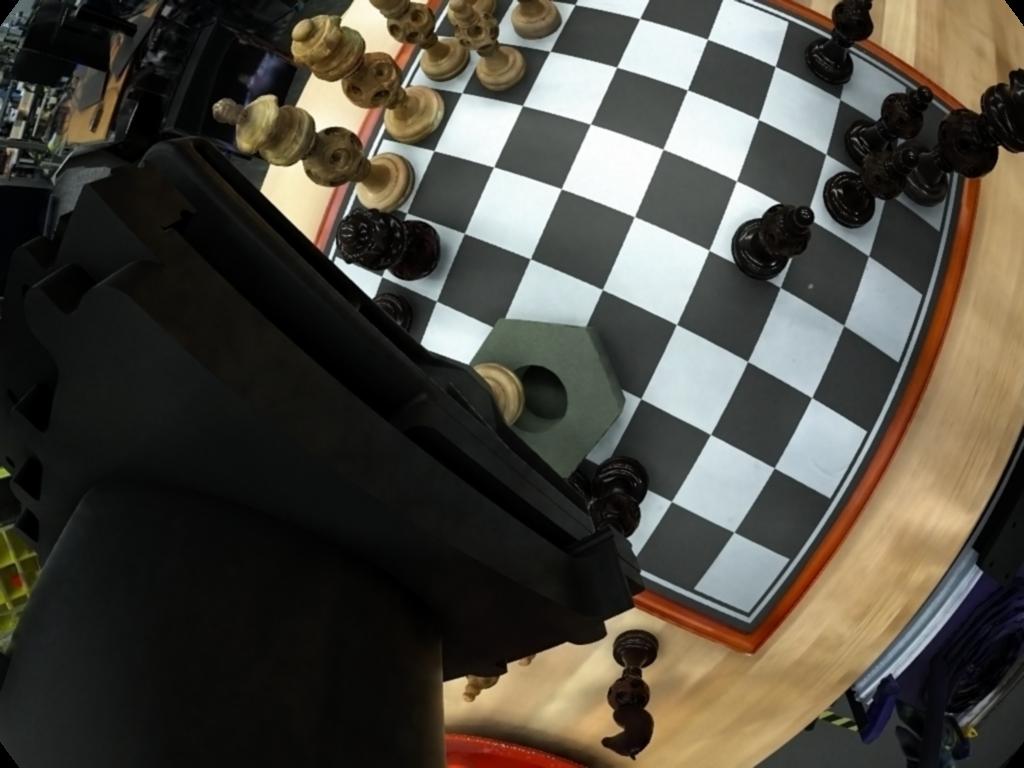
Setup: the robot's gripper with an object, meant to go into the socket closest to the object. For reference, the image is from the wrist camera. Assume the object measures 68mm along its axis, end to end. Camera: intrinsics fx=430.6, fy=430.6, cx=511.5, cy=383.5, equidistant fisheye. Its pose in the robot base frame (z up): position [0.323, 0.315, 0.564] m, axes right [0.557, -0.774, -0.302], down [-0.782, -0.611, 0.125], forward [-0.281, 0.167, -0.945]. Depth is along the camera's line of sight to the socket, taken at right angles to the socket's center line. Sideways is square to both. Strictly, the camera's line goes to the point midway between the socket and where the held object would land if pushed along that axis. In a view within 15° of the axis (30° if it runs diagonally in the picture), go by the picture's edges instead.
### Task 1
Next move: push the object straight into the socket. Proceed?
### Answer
Not yet. Move the object 9.2 mm toward the bottom of the picture and 13.4 mm nearer to the camera. Then guide it straight in.
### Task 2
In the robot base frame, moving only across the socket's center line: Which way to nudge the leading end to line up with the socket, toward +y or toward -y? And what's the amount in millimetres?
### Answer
-y, 14.1 mm
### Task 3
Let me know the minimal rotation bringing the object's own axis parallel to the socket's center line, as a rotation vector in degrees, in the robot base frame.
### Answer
[0, -1, 0]
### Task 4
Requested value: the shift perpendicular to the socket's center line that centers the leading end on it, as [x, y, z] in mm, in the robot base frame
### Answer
[8.2, -14.1, 0.0]
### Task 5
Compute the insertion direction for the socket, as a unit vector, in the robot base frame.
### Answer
[0.00, 0.00, -1.00]
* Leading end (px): (494, 395)
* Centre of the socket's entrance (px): (533, 399)
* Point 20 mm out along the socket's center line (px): (520, 407)
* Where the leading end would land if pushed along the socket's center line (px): (497, 393)
